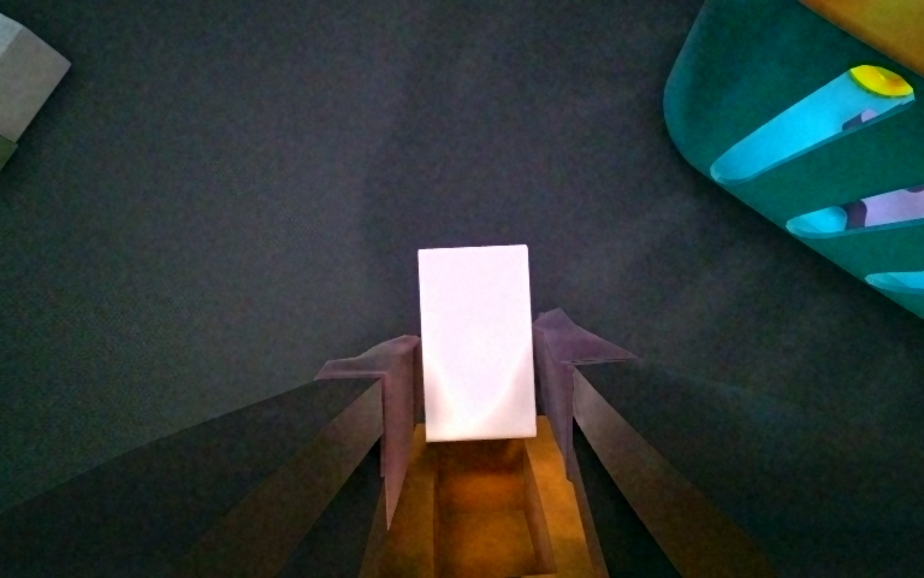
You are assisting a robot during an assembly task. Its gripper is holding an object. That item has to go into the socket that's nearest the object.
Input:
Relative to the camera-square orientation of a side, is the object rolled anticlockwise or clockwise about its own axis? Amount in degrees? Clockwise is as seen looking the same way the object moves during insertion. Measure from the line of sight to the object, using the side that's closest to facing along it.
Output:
2 degrees anticlockwise
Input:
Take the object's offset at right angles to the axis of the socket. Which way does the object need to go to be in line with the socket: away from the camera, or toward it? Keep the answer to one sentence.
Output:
It needs to go toward the camera.
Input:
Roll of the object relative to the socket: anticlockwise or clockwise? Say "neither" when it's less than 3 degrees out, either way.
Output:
neither
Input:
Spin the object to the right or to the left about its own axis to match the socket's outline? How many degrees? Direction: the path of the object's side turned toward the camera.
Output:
1 degree right
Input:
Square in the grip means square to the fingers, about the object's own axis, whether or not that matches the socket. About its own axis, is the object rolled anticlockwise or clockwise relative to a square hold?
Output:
Anticlockwise
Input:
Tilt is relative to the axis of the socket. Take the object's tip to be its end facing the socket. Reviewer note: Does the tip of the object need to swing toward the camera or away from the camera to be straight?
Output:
The tip needs to swing 22° away from the camera.
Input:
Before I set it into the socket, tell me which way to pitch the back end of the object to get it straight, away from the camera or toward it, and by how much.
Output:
Toward the camera by 22°
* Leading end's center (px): (477, 419)
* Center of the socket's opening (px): (486, 498)
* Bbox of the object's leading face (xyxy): [425, 401, 537, 444]
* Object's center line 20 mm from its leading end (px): (473, 331)
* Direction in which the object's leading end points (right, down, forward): [0.04, 1.00, -0.03]
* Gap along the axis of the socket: 12 mm
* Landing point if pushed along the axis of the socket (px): (479, 461)
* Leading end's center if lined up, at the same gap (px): (484, 453)
